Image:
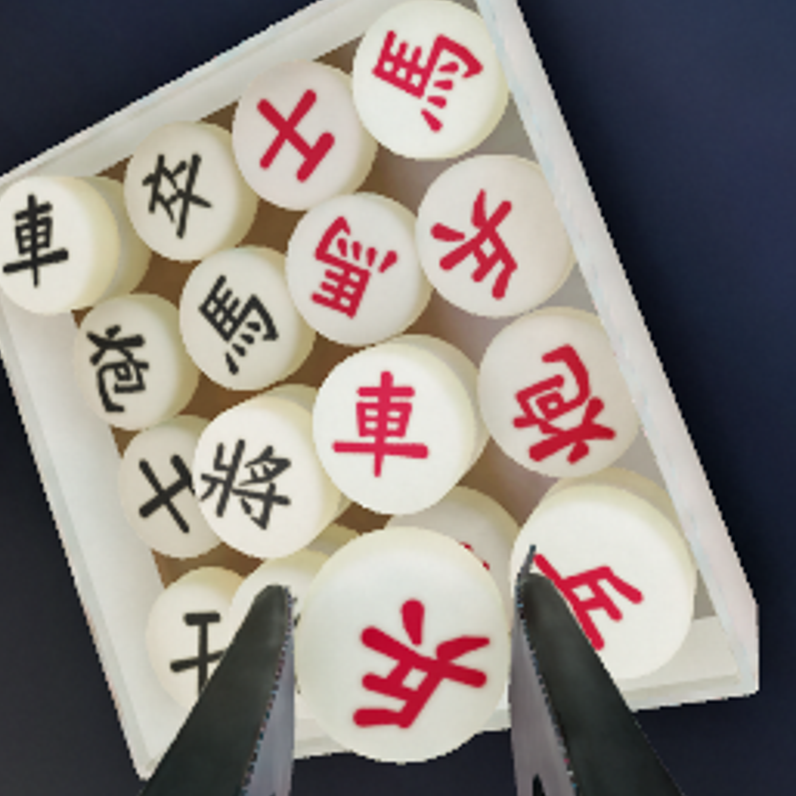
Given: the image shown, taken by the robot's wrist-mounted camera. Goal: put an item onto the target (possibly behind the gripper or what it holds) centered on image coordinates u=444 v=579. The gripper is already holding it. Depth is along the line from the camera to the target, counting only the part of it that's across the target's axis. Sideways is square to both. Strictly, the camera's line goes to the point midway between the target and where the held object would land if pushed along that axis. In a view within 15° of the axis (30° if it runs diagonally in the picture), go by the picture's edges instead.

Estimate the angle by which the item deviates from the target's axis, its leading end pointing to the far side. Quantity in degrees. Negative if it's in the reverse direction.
13.8

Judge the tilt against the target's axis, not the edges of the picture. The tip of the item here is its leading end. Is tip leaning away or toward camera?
away

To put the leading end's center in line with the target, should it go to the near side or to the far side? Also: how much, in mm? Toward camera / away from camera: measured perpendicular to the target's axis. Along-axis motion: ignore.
Far side, 11.1 mm

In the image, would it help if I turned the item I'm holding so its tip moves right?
Yes

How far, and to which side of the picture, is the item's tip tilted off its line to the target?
17.9° to the left

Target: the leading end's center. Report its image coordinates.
(403, 621)

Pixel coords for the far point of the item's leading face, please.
(351, 705)

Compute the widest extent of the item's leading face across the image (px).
201 px

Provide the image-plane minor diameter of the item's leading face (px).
195 px

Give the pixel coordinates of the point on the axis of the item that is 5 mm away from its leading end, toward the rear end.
(402, 643)

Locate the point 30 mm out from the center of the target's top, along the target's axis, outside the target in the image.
(366, 688)

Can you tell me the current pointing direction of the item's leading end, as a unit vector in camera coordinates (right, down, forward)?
[-0.02, -0.04, 1.00]

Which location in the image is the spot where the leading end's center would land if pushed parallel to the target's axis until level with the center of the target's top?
(472, 526)

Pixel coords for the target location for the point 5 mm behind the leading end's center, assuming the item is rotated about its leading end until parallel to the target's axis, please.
(387, 642)

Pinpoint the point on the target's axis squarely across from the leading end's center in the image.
(368, 685)
